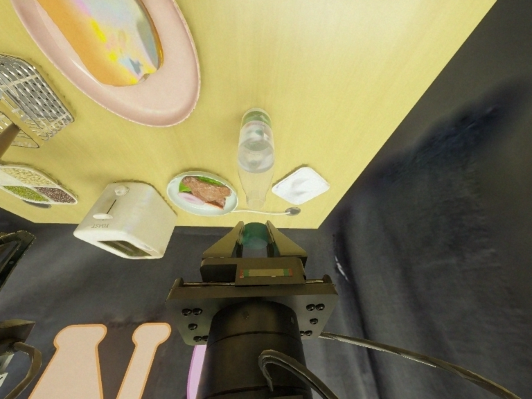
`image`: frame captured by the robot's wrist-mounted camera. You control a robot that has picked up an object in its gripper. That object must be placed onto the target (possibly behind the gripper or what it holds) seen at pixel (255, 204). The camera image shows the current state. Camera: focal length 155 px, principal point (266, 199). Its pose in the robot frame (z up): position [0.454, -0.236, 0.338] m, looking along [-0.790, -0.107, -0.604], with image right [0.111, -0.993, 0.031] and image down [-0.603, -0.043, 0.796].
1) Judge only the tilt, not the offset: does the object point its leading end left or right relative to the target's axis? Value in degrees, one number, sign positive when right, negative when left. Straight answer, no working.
1
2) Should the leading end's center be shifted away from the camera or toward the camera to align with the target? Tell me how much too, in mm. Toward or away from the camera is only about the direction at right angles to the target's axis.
Unclear from this view: somewhere between 9 mm toward and 1 mm away. A closer look or another angle would help.
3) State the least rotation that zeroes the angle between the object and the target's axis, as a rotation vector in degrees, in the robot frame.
[1, -4, 0]
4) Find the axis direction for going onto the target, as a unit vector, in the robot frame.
[0.00, 0.00, -1.00]
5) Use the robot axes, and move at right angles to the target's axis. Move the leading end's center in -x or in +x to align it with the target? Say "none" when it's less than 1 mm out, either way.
+x
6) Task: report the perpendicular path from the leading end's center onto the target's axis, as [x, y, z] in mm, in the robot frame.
[5.4, 0.1, 0.0]
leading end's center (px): (255, 229)
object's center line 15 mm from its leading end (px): (255, 241)
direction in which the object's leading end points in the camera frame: [-0.02, -0.75, 0.66]
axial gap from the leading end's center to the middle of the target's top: 32 mm
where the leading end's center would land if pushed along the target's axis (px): (255, 207)
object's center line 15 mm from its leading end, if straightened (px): (255, 241)
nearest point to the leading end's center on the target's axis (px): (255, 227)
